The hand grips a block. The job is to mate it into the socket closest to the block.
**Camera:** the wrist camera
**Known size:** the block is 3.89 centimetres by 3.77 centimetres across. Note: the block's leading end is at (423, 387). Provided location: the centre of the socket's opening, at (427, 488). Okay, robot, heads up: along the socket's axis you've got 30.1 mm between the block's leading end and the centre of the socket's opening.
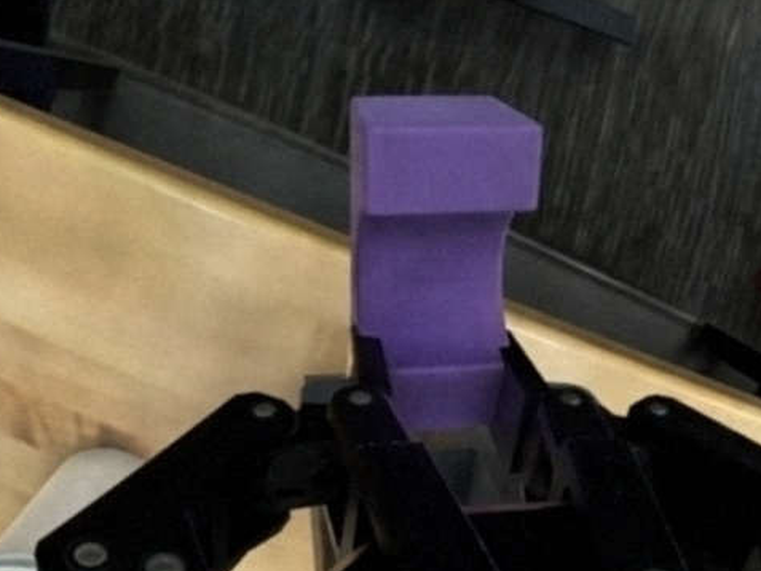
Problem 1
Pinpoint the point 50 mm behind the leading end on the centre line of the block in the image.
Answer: (434, 213)

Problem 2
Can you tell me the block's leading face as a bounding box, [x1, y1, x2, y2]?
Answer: [349, 346, 509, 436]

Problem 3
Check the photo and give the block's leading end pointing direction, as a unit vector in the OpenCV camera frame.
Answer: [0.03, 0.95, 0.31]

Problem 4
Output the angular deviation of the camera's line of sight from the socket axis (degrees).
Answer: 56 deg

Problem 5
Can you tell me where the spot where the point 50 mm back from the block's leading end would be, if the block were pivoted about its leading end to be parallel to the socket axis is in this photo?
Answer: (430, 204)

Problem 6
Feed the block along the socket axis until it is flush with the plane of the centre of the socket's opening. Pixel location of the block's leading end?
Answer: (417, 479)

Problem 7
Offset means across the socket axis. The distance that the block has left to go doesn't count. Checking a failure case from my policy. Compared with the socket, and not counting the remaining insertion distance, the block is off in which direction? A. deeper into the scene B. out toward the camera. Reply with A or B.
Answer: A

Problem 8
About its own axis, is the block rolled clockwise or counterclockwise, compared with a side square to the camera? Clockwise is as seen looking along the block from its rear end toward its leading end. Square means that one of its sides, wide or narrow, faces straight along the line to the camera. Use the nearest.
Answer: Counterclockwise

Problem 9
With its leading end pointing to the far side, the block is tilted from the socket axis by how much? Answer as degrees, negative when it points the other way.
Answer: 10

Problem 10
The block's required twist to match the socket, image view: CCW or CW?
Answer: CCW

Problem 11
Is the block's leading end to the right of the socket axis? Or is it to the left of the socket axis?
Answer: Left

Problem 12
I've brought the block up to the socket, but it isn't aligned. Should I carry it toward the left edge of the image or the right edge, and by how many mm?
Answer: The right edge, 3.0 mm

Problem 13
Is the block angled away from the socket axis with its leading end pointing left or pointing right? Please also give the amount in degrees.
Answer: Left, 1 deg
